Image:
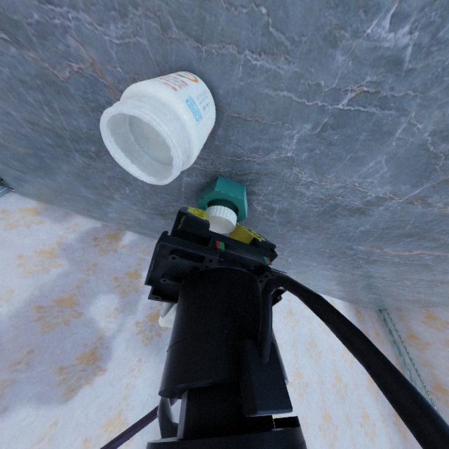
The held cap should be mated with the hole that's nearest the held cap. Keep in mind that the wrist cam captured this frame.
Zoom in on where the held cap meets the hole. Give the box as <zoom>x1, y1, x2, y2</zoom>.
<zoom>190, 160, 290, 260</zoom>
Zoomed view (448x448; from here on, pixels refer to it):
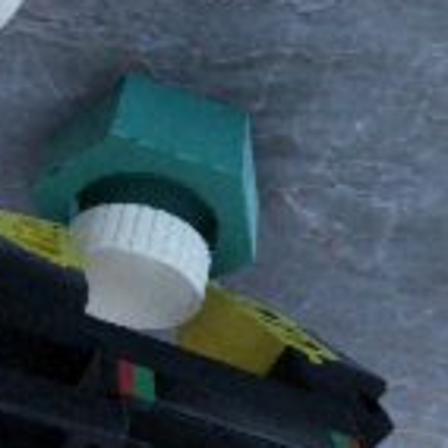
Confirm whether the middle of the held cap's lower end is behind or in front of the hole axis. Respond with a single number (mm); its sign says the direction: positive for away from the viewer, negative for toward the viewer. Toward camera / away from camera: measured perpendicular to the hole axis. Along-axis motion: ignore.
6.9
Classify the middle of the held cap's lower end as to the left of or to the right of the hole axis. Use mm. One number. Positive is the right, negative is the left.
-0.2
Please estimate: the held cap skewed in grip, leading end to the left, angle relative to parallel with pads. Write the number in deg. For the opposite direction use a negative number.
-2
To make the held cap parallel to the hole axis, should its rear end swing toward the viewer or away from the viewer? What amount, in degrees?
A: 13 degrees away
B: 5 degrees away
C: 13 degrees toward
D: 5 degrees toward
D
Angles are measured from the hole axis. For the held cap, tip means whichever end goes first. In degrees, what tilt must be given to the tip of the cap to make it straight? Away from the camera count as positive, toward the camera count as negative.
+5°
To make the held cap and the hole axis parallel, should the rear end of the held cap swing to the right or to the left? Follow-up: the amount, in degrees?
Right, 2 degrees
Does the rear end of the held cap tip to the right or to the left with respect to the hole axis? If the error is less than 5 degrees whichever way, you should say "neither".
neither
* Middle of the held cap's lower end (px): (138, 250)
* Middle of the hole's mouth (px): (143, 228)
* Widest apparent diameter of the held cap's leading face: 145 px
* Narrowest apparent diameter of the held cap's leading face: 82 px
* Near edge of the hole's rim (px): (155, 173)
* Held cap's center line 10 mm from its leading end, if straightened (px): (133, 277)
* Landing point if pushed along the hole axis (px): (139, 244)
